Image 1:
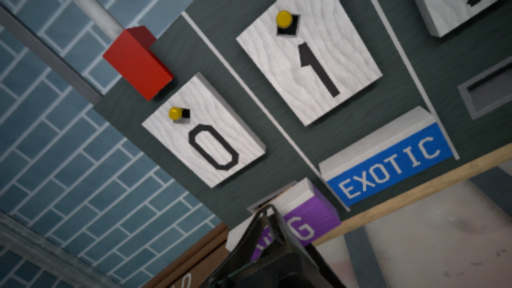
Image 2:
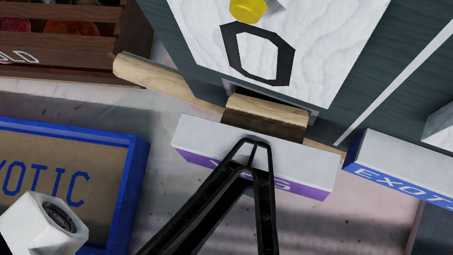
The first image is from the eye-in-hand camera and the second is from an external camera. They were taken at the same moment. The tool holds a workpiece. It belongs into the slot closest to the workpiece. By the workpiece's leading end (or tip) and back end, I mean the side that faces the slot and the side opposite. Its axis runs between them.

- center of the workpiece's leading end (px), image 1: (279, 204)
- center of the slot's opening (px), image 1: (280, 205)
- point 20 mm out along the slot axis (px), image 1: (280, 223)
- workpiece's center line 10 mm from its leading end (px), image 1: (280, 212)
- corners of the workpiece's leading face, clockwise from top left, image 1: (255, 210), (291, 184), (304, 198), (268, 222)
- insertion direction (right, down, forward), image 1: [0.06, -0.49, 0.87]
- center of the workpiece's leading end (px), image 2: (270, 107)
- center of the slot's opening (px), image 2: (268, 102)
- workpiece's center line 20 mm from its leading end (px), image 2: (259, 143)
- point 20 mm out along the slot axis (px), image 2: (254, 138)
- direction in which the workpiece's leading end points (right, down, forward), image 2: [0.31, -0.91, 0.28]
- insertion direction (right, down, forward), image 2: [0.38, -0.91, 0.17]
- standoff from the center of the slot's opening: 2.6 mm
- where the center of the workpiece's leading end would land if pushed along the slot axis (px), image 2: (272, 102)
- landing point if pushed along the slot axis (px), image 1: (279, 202)
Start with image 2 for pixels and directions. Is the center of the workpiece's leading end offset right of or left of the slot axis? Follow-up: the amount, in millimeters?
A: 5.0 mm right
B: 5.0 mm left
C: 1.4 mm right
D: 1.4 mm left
C
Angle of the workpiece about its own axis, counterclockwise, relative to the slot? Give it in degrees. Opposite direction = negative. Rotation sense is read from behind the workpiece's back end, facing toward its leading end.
3
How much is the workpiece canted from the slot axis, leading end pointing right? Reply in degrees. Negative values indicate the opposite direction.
-4
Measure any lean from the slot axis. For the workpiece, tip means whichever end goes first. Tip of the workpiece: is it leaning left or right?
Left.
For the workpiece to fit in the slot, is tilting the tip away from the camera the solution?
No
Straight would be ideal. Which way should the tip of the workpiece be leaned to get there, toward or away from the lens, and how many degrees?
Toward the lens, 6°
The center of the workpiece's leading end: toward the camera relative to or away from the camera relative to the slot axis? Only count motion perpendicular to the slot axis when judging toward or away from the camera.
toward
